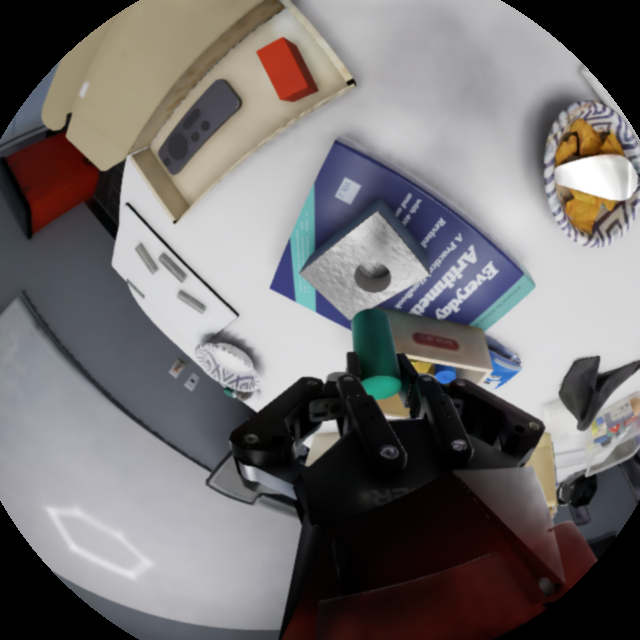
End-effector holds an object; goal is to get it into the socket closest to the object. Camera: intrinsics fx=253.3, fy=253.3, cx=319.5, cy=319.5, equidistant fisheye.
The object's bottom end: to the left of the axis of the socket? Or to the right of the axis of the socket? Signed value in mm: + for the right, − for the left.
5

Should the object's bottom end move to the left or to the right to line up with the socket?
left

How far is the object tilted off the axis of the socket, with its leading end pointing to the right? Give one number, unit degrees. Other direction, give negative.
-13

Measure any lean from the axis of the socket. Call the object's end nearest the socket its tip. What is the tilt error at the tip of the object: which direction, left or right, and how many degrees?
Left, 13°

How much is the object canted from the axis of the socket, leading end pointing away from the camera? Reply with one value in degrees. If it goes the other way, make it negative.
1

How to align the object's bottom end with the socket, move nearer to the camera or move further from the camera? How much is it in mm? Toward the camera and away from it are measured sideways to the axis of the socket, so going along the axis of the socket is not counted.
nearer, 17 mm

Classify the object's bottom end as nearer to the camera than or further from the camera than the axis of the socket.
further

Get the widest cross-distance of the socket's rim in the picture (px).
37 px

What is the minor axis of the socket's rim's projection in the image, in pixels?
31 px

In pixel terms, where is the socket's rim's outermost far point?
(370, 292)

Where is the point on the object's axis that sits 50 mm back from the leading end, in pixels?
(377, 375)

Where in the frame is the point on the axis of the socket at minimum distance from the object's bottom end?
(367, 304)

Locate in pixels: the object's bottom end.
(370, 322)

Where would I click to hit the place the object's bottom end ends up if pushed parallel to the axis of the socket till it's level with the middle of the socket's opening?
(375, 294)
